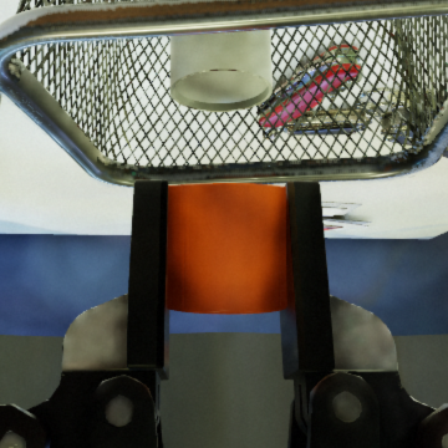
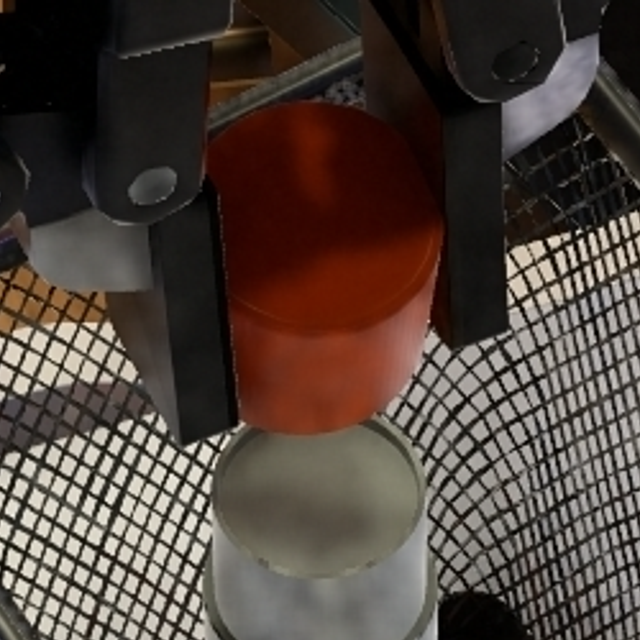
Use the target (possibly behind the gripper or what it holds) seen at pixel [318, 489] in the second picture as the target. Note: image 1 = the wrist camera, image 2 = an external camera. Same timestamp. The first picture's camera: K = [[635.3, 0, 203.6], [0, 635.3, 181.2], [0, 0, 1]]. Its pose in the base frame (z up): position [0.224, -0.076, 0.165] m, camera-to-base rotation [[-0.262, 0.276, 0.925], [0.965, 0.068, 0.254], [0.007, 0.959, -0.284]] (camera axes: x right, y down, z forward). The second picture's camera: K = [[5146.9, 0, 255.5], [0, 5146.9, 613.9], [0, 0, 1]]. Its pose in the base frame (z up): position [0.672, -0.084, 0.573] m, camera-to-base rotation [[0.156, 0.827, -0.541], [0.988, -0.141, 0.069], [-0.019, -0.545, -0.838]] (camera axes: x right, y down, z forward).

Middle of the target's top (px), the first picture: (221, 92)
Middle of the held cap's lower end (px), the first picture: (225, 188)
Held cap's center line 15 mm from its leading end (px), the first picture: (225, 258)
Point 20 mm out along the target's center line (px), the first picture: (222, 174)
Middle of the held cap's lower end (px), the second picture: (298, 319)
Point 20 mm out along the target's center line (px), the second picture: (316, 383)
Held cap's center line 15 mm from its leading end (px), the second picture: (307, 257)
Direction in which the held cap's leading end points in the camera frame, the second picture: [-0.05, 0.38, 0.92]
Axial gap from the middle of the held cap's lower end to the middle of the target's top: 25 mm
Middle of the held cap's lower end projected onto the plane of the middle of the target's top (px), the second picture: (301, 451)
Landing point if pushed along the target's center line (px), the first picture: (223, 82)
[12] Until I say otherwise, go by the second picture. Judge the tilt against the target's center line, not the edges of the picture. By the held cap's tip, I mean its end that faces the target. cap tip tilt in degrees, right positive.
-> -4
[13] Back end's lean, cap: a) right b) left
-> a
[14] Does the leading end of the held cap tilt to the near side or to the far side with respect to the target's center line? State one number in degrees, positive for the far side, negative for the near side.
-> 11
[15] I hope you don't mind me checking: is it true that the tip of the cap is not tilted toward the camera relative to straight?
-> Yes
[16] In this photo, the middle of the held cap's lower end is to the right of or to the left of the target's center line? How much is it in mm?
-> 2 mm left
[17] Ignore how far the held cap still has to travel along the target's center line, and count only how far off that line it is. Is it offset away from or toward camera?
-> Away
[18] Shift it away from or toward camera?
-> Toward
